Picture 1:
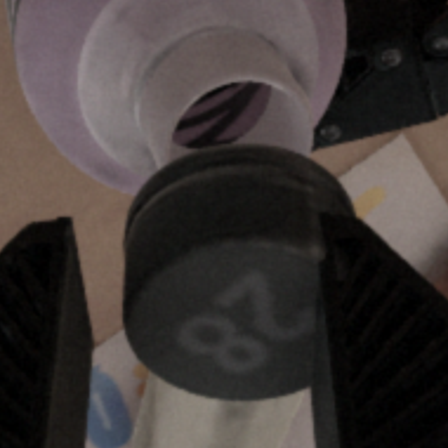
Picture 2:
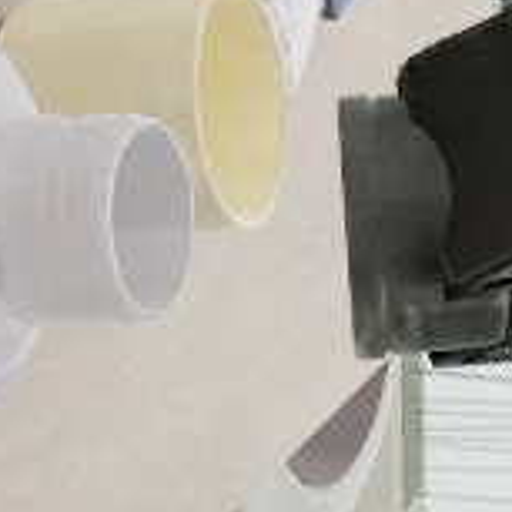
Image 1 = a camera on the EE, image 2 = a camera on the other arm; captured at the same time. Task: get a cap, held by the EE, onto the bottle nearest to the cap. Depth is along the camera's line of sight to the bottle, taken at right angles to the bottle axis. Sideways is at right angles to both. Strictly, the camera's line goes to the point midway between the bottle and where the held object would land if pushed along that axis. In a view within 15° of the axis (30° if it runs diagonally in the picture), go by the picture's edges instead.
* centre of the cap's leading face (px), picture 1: [240, 232]
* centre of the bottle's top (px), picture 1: [239, 146]
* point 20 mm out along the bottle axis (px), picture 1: [277, 214]
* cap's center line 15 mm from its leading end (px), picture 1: [244, 316]
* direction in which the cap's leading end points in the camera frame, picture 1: [0.02, -0.65, 0.76]
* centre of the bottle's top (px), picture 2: [154, 218]
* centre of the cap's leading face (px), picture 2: [346, 228]
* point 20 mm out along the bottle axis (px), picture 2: [315, 216]
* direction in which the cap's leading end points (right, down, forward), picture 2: [-0.98, 0.08, 0.19]
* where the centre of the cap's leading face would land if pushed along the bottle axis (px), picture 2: [174, 230]
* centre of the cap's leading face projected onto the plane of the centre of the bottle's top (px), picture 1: [202, 154]

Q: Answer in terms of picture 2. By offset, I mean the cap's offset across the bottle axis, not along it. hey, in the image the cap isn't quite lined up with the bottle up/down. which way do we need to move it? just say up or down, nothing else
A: up

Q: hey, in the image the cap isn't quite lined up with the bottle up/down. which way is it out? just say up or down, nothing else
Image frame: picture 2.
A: down

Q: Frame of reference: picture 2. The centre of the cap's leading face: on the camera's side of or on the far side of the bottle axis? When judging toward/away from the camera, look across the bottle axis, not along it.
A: far side

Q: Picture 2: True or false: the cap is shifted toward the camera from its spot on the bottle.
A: False

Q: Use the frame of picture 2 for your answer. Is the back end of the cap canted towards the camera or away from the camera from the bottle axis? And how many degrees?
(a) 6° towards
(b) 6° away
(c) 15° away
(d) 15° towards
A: c

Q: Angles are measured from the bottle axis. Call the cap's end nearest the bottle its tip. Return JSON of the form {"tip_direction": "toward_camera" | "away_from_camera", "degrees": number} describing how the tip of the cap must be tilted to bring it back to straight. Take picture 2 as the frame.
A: {"tip_direction": "away_from_camera", "degrees": 15}

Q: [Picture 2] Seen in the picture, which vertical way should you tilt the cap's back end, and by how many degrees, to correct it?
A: Down, 3°

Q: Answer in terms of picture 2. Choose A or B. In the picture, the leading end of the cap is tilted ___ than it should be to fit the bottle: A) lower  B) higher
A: A
